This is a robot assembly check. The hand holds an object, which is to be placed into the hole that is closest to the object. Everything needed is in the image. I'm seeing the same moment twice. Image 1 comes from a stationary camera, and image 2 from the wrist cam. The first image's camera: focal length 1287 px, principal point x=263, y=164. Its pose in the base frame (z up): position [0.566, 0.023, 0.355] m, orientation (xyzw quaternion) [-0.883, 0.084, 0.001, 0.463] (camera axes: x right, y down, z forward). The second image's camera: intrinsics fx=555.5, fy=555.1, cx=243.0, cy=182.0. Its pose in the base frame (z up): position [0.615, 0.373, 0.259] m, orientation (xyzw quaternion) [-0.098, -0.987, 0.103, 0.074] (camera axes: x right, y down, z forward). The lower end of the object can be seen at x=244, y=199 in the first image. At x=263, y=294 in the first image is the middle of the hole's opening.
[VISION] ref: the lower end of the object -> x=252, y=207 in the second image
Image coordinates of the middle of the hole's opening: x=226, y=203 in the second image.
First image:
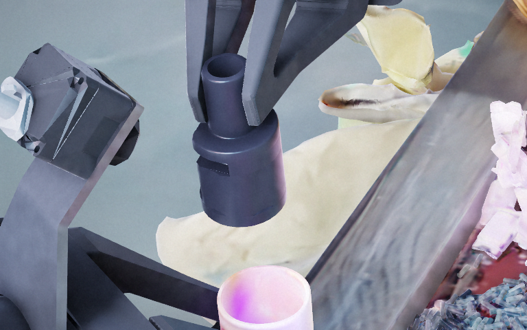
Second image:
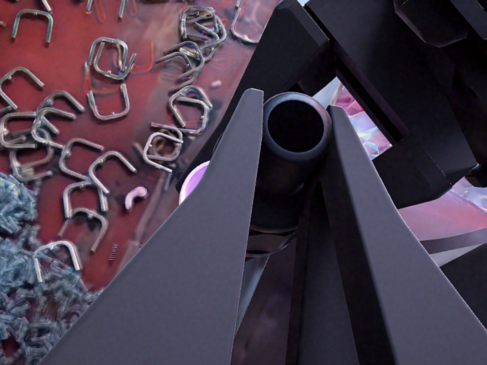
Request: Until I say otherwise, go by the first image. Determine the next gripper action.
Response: Tilt the object's rear end 6° further from the camera, pivoting on its leading end. Shift the object 2.9 mm to the right and 8.0 mm nearer to the camera. Then guide it straight in.
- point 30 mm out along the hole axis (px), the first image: x=256, y=222
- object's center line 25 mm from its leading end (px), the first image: x=235, y=139
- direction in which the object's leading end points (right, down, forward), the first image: [0.10, 0.75, 0.66]
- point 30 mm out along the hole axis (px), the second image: x=236, y=183
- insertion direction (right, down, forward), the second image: [-0.13, 0.22, 0.97]
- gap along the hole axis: 33.5 mm
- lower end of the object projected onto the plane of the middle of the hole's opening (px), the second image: x=237, y=225
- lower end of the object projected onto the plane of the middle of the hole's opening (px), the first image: x=253, y=280
